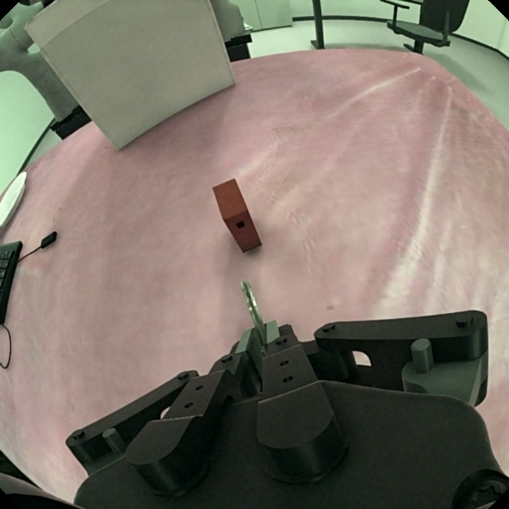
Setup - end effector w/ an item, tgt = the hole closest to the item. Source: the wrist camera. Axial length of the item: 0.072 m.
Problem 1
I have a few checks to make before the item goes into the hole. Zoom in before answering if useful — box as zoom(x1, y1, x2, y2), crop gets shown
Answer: zoom(160, 160, 320, 320)
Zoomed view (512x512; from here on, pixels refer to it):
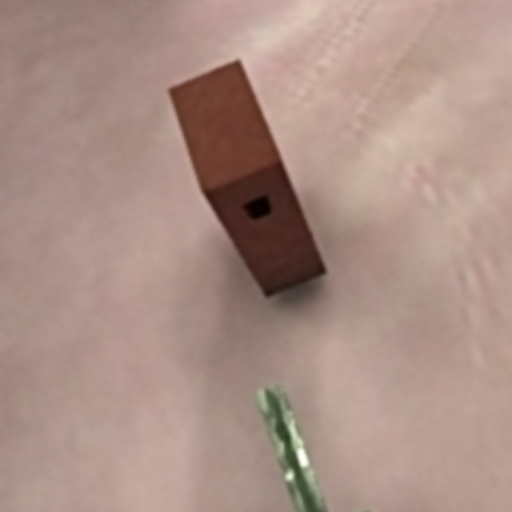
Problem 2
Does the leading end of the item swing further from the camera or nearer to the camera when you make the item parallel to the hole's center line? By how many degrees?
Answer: further, 5°
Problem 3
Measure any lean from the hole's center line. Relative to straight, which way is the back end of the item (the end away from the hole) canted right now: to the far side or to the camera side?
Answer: Far side
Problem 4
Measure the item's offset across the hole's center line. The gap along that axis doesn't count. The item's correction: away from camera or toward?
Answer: Toward the camera.
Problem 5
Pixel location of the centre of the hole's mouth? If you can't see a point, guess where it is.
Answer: (258, 208)
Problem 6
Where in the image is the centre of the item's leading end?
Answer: (269, 387)
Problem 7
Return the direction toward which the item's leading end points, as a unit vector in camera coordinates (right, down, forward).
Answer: [-0.33, -0.87, 0.35]
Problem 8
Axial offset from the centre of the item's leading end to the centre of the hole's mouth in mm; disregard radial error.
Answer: 35.6 mm
